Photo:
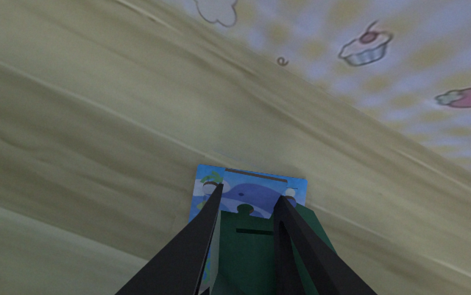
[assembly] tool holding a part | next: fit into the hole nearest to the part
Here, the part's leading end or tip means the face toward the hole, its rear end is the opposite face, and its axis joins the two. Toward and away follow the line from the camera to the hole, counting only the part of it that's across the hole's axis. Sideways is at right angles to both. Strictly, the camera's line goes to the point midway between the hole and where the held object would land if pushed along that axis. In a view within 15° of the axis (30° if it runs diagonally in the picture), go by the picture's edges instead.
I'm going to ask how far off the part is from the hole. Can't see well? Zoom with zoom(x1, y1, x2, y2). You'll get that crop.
zoom(150, 25, 420, 295)
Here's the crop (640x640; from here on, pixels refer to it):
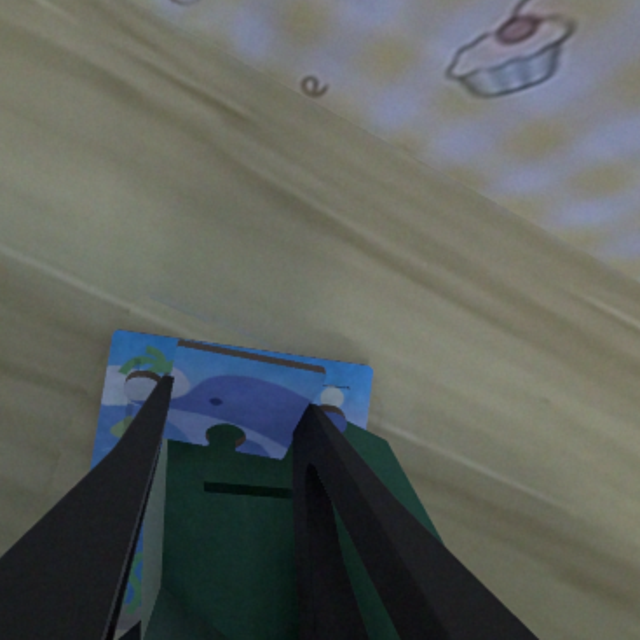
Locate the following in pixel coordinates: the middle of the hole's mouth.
(301, 494)
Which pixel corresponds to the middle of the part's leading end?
(221, 444)
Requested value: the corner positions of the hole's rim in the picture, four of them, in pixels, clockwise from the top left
(203, 481), (390, 497), (395, 507), (204, 491)
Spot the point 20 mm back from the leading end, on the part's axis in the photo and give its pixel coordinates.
(235, 404)
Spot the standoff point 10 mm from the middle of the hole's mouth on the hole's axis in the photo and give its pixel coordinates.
(312, 476)
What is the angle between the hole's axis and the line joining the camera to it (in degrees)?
39
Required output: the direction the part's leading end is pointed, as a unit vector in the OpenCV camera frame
[-0.18, 0.81, 0.55]
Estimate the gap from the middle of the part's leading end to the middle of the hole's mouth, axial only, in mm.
11.0
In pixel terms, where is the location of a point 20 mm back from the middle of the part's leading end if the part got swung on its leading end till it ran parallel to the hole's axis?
(237, 401)
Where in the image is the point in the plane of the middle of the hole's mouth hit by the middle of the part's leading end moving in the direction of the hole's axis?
(213, 465)
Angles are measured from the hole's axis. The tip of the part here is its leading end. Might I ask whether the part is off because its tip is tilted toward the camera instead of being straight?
No
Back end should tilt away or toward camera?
away
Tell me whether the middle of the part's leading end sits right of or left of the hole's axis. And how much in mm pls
28.7 mm left
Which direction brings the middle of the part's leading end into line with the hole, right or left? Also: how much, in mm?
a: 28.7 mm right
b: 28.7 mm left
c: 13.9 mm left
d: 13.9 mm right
a
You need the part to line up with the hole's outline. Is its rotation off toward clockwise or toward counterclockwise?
It's off toward clockwise.
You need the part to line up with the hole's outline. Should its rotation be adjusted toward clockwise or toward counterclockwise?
It should be adjusted toward counterclockwise.
